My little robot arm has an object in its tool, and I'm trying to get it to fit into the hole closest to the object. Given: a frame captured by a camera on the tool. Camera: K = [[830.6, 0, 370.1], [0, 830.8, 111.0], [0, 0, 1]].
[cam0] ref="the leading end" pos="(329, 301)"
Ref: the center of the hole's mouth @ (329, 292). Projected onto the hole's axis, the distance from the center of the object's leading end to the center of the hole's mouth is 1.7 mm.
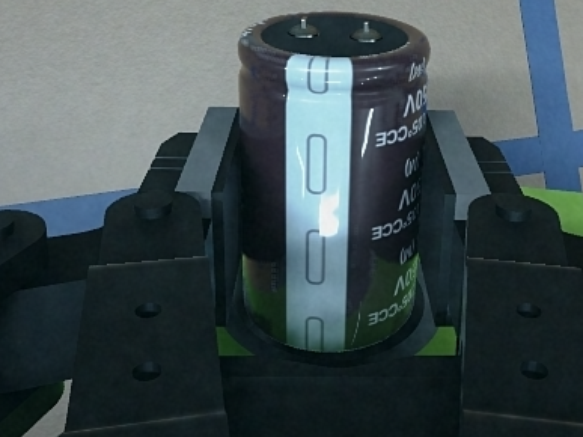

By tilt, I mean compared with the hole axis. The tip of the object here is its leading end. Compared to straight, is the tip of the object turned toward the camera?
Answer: Yes
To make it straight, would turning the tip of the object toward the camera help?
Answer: No
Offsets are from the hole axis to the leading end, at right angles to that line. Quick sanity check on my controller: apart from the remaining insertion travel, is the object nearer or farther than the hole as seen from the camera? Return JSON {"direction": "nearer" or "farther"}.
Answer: {"direction": "nearer"}
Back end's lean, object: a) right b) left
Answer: b
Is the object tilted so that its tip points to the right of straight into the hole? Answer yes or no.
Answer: yes
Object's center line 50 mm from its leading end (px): (334, 36)
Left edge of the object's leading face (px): (245, 298)
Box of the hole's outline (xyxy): [234, 237, 424, 360]
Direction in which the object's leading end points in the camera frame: [-0.04, 0.93, 0.37]
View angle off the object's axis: 55°
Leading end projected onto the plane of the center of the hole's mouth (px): (328, 308)
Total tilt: 6°
